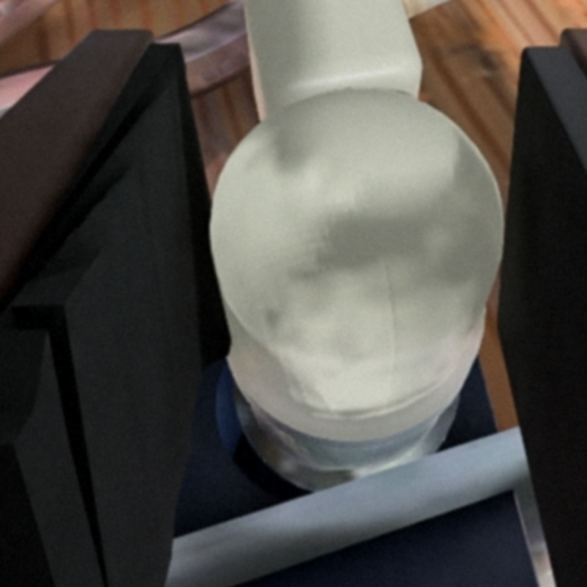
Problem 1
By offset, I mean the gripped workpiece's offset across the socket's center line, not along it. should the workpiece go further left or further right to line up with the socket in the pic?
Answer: further left
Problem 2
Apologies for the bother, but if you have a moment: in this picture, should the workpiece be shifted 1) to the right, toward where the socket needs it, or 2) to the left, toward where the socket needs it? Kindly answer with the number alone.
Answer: 2
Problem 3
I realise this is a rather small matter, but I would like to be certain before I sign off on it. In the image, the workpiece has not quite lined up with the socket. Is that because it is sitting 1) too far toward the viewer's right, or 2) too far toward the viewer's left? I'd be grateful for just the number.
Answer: 1
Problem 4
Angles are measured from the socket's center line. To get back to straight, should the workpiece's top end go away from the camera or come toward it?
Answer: Away
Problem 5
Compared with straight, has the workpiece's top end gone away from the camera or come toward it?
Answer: Toward
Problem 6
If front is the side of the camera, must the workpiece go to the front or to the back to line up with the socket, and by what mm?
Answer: To the back, 1.6 mm.
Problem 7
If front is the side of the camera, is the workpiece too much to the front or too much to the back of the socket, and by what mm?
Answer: Too much to the front, 1.6 mm.
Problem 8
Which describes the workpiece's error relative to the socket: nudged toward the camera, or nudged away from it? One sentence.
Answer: It's nudged toward the camera.
